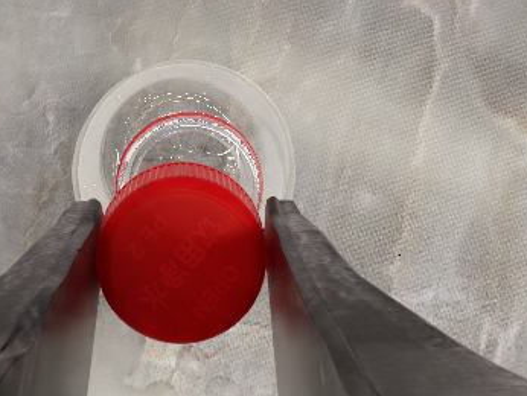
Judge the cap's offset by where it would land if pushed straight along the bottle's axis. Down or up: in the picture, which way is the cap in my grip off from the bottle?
down
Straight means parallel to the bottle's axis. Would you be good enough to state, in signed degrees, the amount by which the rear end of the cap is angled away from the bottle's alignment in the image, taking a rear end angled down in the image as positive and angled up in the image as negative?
+9°
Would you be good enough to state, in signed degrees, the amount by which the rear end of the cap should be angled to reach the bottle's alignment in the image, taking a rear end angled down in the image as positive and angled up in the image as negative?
-9°
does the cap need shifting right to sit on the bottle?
yes
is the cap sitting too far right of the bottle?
no
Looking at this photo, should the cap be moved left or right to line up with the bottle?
It should be moved right.
